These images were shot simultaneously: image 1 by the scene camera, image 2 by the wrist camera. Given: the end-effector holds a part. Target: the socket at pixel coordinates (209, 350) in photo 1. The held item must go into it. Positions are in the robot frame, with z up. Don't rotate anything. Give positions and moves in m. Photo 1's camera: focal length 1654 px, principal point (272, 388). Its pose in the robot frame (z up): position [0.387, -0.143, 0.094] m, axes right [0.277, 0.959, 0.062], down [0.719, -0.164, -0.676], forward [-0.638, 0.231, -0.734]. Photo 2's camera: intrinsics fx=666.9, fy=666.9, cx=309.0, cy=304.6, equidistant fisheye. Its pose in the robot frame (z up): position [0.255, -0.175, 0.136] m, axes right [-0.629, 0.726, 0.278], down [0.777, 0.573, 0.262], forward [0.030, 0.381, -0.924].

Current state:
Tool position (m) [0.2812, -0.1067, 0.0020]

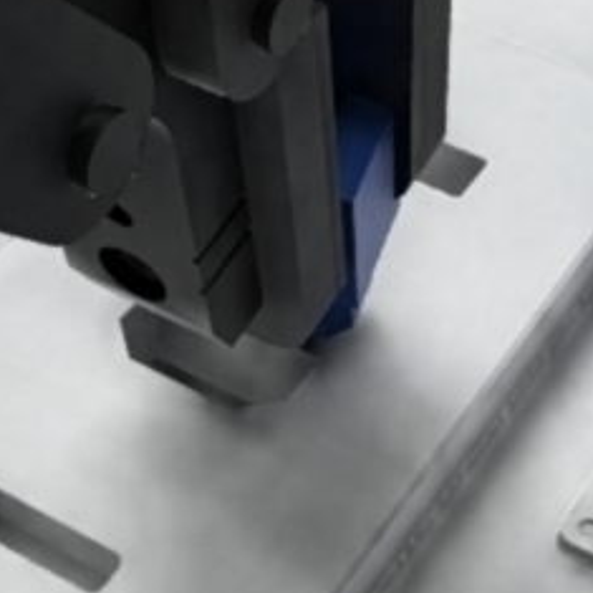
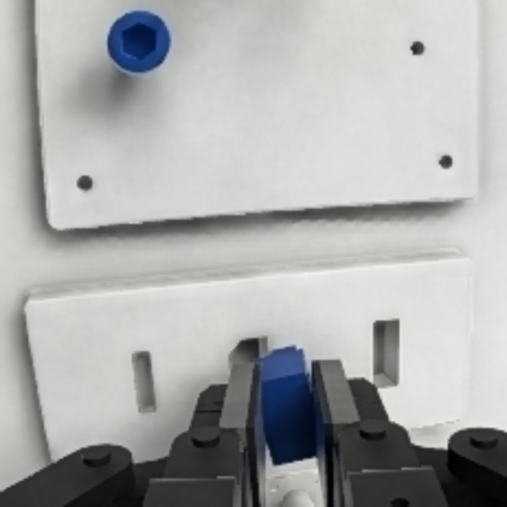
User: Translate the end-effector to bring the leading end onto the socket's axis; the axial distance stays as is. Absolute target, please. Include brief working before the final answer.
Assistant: Now at [0.2812, -0.1067, 0.0020]
Move by [0.0050, -0.0083, 0.0000]
x: 0.2812 + 0.0050 = 0.2862
y: -0.1067 - 0.0083 = -0.1150
z: 0.0020 + 0.0000 = 0.0020
Answer: [0.2862, -0.1150, 0.0020]
